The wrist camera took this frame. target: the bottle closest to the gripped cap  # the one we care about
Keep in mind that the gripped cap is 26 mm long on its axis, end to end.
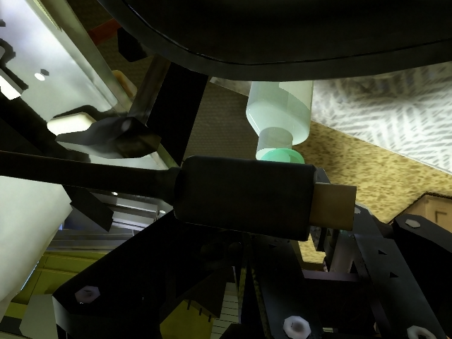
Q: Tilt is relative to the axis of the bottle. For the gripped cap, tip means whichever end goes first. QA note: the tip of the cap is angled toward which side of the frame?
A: Left
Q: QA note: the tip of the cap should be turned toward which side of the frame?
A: Right
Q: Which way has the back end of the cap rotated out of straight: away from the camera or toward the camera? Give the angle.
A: Toward the camera, 16°
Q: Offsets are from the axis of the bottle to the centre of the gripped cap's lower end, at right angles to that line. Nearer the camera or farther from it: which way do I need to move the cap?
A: Farther from it.
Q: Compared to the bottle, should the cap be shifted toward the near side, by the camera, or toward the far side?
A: Toward the far side, 3 mm.
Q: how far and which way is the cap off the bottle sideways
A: 5 mm right
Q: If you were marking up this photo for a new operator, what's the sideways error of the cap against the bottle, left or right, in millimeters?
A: Right, 5 mm
